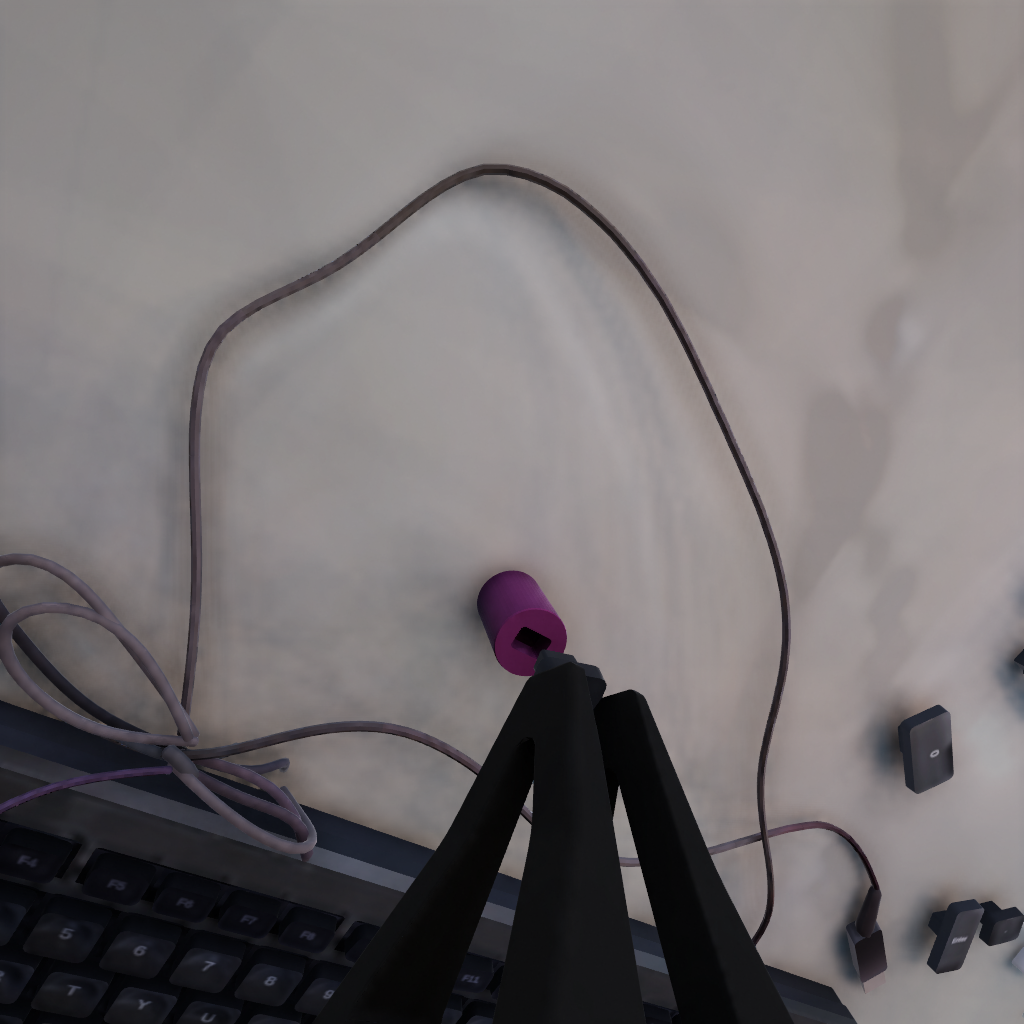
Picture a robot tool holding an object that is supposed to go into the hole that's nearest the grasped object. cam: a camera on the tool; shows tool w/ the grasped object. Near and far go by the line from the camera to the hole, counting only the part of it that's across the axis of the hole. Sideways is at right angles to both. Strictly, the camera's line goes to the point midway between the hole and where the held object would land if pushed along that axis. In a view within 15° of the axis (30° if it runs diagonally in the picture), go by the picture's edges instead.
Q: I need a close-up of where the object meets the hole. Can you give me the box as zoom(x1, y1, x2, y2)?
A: zoom(430, 540, 610, 720)
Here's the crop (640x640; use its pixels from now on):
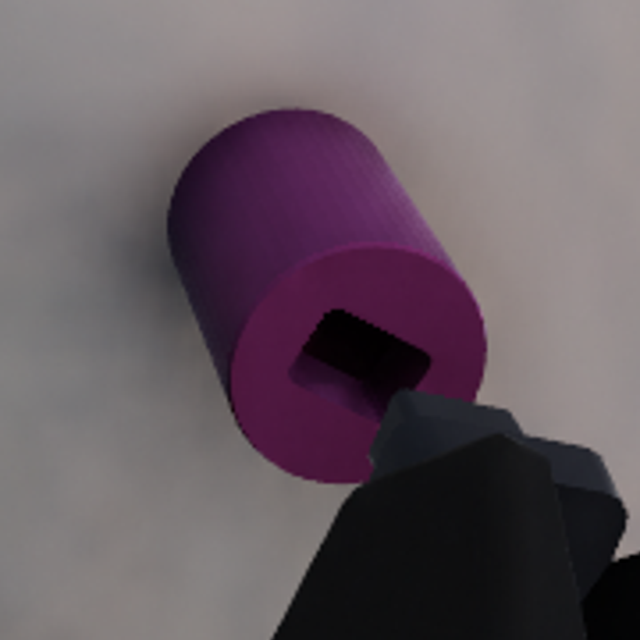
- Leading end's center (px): [441, 436]
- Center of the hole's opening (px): [360, 367]
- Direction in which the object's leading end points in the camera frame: [-0.24, -0.34, 0.91]
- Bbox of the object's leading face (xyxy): [364, 386, 517, 484]
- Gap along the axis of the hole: 25 mm

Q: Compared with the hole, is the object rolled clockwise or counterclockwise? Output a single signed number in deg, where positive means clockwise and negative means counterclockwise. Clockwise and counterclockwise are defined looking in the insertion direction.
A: -13.2

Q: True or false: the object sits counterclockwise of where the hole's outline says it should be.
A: True.

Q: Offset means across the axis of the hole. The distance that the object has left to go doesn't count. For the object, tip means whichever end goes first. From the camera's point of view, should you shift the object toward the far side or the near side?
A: The far side

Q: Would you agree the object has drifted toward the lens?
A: Yes
